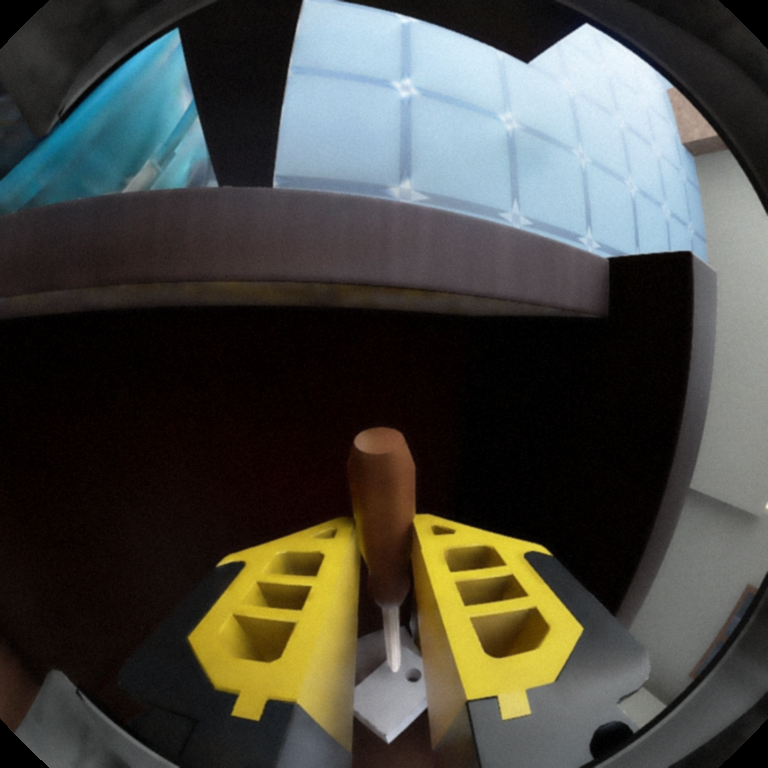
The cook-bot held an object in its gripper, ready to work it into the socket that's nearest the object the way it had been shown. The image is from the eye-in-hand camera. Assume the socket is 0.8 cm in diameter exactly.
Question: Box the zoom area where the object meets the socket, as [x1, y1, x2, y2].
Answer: [350, 630, 450, 730]
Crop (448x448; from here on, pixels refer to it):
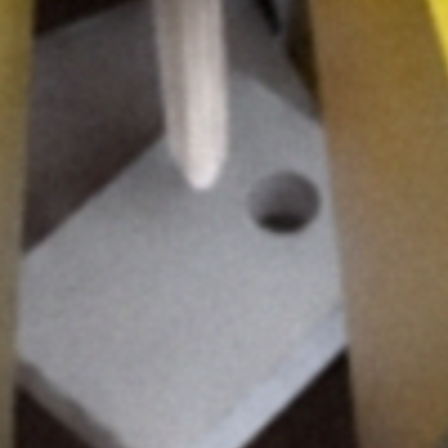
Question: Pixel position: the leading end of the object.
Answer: (201, 176)
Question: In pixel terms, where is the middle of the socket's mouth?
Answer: (283, 202)
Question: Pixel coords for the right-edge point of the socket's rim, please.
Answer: (321, 200)
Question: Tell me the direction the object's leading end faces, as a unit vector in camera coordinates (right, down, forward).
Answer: [0.05, 0.92, 0.39]
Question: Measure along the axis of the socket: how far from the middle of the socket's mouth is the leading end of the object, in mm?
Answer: 4.6 mm
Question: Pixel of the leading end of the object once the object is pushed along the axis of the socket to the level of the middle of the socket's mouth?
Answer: (202, 189)
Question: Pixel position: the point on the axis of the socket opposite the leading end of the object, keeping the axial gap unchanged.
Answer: (284, 189)
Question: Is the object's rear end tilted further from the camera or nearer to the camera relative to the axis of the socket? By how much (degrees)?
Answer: Further, 1°
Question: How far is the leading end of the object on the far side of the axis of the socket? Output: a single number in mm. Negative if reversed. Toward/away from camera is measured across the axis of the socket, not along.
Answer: 2.0
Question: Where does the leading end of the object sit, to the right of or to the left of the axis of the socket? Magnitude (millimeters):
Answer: Left, 8.7 mm
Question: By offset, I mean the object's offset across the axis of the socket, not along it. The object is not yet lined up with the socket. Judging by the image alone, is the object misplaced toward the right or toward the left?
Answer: Toward the left
